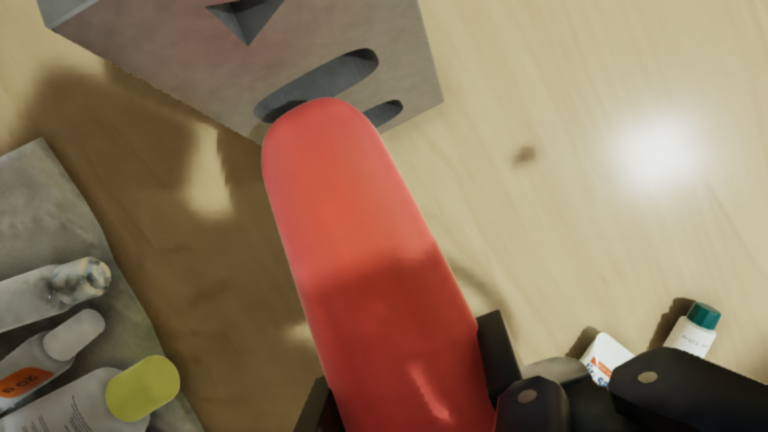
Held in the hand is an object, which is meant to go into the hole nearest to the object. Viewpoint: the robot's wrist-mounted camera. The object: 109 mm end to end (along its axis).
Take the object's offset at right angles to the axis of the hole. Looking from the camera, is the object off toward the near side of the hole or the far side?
Near side

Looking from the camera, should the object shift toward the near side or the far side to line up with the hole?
Far side

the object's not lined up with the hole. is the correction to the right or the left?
to the right
